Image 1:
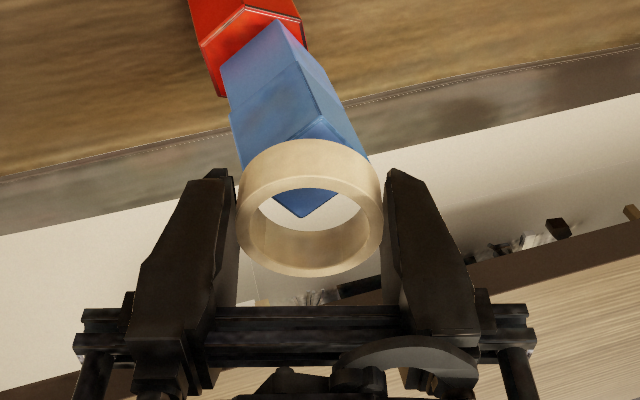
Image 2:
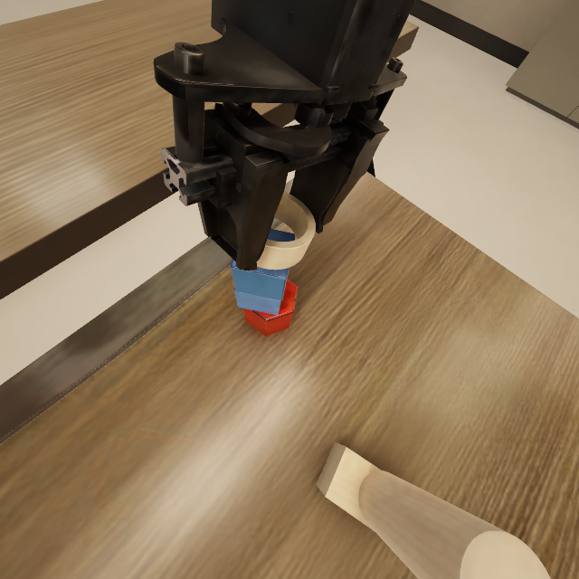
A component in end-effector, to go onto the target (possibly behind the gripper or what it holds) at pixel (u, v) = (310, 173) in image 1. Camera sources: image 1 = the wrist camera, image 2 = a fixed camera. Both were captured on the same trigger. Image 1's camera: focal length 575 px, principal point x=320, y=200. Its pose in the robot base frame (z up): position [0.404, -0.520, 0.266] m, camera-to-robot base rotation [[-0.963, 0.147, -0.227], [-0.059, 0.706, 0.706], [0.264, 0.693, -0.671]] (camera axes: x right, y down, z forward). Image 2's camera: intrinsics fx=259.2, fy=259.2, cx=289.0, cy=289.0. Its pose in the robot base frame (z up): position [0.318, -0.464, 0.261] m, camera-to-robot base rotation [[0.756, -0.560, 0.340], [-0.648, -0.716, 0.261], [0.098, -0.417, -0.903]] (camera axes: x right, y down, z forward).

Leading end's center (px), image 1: x=309, y=192
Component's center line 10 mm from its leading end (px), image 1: x=309, y=217
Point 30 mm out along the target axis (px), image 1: x=339, y=248
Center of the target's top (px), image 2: x=264, y=249
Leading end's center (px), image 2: x=267, y=238
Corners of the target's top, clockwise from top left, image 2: x=243, y=221, x=296, y=233, x=286, y=279, x=228, y=267
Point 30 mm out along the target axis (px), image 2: x=264, y=210
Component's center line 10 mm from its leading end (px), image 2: x=272, y=223
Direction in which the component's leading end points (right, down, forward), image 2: [-0.29, 0.54, 0.79]
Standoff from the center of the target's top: 7.6 mm
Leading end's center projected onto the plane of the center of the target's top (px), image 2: x=267, y=246
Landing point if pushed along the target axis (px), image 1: x=303, y=175
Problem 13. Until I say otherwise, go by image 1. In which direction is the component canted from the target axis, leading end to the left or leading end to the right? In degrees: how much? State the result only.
Right, 14°
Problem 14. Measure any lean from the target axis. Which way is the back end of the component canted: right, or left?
It's canted left.
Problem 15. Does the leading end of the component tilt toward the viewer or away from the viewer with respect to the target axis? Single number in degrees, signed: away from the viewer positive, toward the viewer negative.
5
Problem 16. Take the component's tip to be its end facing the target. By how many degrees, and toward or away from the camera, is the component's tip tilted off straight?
5 degrees, away from the camera.
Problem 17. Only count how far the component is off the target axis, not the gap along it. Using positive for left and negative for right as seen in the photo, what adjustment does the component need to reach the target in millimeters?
-2.4 mm
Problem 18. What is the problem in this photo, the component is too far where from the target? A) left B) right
A
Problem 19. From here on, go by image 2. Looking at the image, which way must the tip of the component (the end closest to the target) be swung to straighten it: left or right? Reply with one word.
right
